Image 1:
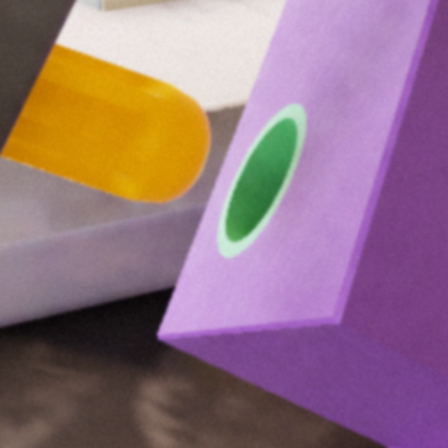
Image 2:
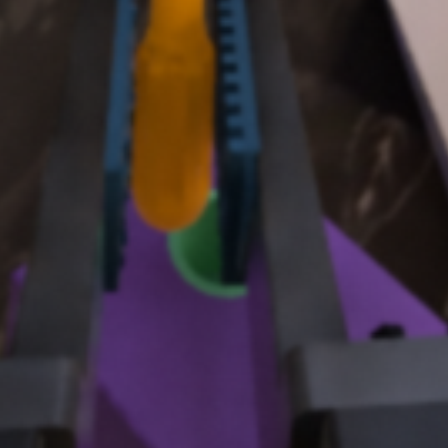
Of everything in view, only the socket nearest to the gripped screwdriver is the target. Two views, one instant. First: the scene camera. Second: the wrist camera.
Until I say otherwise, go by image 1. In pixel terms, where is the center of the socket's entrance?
(260, 178)

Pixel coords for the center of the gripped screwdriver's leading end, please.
(198, 158)

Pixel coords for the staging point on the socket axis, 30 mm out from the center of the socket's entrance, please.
(52, 72)

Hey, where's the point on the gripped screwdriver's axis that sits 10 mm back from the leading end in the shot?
(117, 130)

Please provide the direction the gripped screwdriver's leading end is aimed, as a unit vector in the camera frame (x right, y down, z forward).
[0.91, 0.34, 0.22]

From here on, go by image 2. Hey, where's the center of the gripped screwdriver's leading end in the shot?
(170, 212)

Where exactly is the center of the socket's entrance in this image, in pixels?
(226, 240)

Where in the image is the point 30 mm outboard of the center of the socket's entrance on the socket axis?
(248, 120)

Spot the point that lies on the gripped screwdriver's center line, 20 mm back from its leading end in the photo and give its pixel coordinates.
(173, 118)

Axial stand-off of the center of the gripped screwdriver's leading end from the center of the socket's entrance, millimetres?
12 mm

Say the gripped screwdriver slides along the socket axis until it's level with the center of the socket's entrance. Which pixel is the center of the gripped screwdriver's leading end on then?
(163, 257)

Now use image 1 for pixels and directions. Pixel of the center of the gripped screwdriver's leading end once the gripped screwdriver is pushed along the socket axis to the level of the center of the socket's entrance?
(284, 201)

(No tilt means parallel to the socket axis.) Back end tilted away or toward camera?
toward

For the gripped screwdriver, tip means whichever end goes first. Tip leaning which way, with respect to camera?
Away from the camera.

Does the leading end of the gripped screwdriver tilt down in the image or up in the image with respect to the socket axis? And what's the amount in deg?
8° up

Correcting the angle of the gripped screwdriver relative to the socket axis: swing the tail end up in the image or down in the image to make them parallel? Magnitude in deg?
8° up

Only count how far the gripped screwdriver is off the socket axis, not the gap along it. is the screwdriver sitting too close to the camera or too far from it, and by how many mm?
too close to the camera, 12 mm

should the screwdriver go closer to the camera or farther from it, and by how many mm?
farther from the camera, 12 mm

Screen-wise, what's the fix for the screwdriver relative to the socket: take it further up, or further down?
Take it further up on the screen.

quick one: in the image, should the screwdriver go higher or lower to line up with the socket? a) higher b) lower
a
